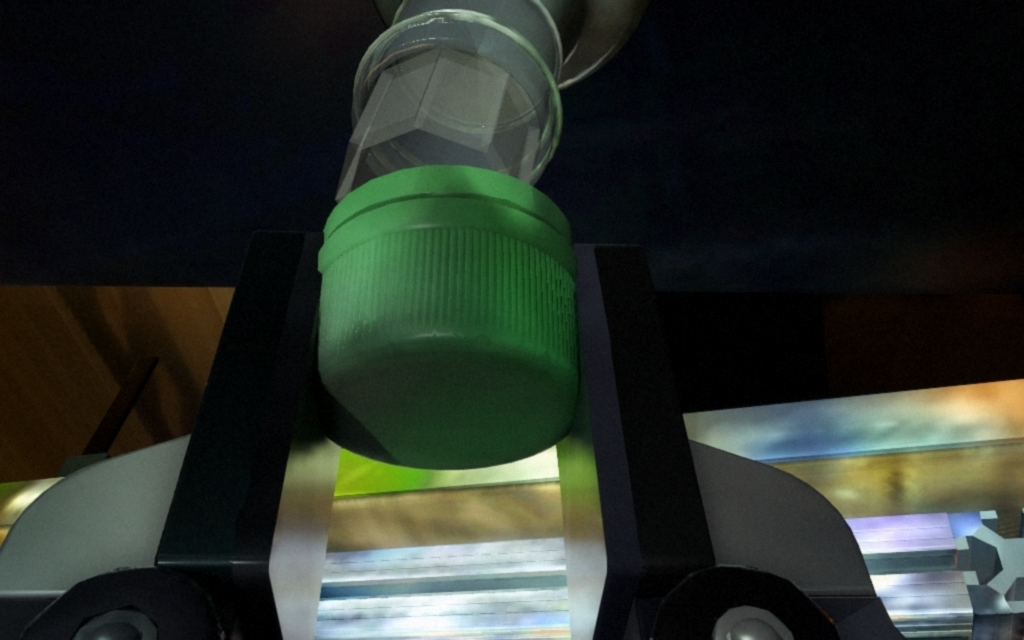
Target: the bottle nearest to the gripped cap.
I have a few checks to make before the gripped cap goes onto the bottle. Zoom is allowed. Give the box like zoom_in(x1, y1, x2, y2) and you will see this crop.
zoom_in(300, 50, 720, 470)
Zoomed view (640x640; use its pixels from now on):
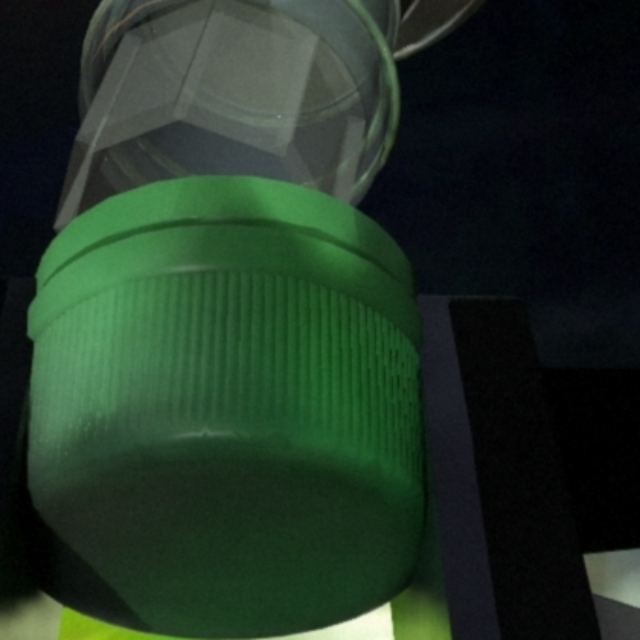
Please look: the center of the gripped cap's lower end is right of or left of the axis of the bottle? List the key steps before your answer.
Leading end at (227, 305), bottle at (196, 231)
Gap along the axis ≈ 8.2 mm
Pushed straight on, it lands at (248, 232)
Its miss has a component of 49.9 px right
Scale that way ≈ 14.36 px/mm
Offset = 49.9 / 14.36 = 3.5 mm
Final answer: right
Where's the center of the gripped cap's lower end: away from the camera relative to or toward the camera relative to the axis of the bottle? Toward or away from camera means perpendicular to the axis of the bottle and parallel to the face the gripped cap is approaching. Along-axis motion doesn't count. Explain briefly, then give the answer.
Leading end at (227, 305), bottle at (196, 231)
Gap along the axis ≈ 8.2 mm
Pushed straight on, it lands at (248, 232)
Its miss has a component of 14.2 px toward the camera
Scale that way ≈ 11.35 px/mm
Offset = 14.2 / 11.35 = 1.3 mm
Final answer: toward
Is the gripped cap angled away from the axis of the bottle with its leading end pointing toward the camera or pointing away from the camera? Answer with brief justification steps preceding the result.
Leading end at (227, 305)
10 mm back along its center line: (225, 433)
If it were straight, that would be at (198, 409)
The difference has a component of 19.7 px away from the camera
At about 11.53 px/mm, that's 19.7 / 11.53 = 1.7 mm
Its back end leans asin(1.7 / 10) = 10° that way, so its leading end points toward the camera
Final answer: toward
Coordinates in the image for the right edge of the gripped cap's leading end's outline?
(409, 330)
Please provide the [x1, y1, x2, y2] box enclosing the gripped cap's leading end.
[34, 173, 418, 410]
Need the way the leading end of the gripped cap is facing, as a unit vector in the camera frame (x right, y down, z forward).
[-0.03, -0.83, 0.55]
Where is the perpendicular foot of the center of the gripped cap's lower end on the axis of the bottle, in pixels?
(172, 303)
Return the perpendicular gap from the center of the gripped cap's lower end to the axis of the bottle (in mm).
3.7
